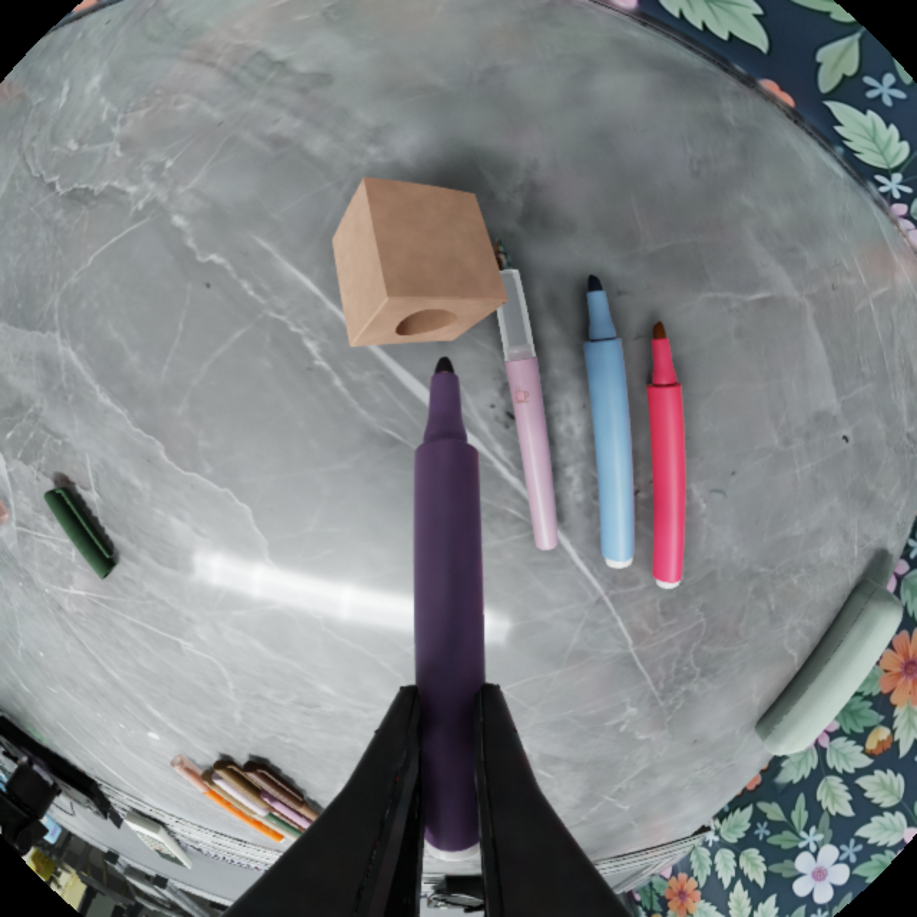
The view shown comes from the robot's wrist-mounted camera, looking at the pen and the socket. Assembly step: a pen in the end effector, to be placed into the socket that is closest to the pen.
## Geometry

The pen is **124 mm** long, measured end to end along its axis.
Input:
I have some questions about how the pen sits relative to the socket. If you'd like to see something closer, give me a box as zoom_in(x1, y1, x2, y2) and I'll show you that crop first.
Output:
zoom_in(360, 270, 680, 590)
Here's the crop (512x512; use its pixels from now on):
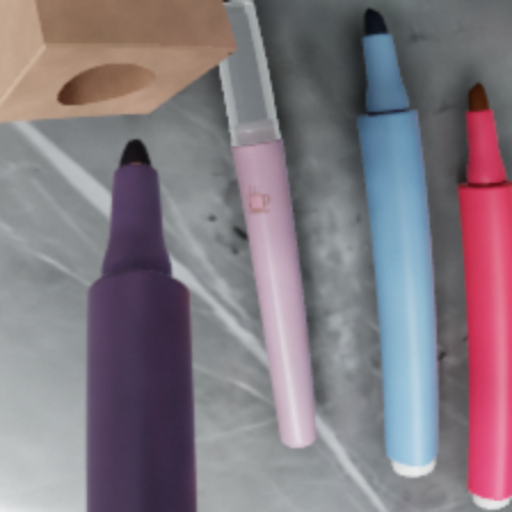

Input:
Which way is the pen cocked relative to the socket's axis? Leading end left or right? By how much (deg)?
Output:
11° right

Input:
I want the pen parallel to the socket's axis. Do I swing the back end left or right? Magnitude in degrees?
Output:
11° right

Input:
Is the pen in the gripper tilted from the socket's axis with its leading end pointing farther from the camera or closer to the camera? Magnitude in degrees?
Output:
18° farther

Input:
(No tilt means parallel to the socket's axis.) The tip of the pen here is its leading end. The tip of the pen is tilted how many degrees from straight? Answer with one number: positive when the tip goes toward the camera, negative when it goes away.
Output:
-18°

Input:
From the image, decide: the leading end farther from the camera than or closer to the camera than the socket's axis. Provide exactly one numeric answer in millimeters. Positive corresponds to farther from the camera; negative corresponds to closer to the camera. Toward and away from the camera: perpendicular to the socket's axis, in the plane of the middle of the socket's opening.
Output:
-2.8

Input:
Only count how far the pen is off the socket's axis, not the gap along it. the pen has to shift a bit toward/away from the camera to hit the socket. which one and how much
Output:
away, 2.8 mm
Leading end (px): [136, 137]
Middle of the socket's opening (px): [105, 84]
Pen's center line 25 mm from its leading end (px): [137, 280]
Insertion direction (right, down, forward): [-0.23, -0.97, 0.01]
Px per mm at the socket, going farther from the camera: 2.0
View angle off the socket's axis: 70°
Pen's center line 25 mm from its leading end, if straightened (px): [171, 285]
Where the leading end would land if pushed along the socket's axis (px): [121, 75]
